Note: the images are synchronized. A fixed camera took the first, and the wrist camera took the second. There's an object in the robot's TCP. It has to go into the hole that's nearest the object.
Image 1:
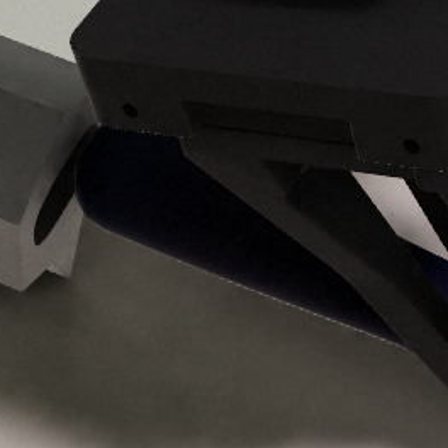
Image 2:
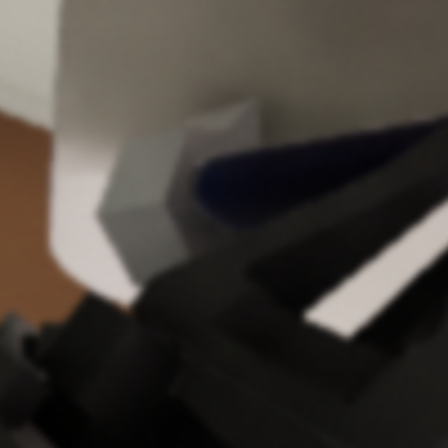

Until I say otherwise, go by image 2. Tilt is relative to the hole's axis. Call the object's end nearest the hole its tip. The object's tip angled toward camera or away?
toward
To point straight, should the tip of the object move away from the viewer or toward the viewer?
away
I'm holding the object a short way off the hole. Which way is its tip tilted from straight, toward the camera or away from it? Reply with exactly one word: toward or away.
toward
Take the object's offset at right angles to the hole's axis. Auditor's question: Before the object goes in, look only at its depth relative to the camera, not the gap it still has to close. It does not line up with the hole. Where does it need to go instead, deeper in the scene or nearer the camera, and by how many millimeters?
Deeper in the scene, 7.3 mm
